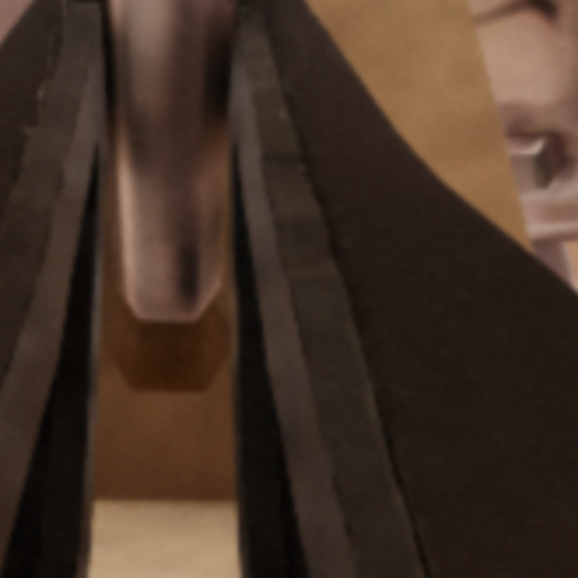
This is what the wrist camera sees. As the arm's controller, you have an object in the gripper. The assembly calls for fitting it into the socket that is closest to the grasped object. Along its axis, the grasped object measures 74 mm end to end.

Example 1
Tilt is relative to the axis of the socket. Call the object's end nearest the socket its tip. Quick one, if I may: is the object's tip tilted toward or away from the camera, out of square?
Toward
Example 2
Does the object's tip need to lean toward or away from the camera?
It needs to lean away from the camera.
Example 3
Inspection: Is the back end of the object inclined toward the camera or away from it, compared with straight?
The back end is inclined 2° away from the camera.
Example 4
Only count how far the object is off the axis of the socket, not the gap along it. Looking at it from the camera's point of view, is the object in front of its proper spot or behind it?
behind
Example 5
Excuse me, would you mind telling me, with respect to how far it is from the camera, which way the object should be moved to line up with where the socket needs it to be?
Nearer the camera
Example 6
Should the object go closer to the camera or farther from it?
Closer
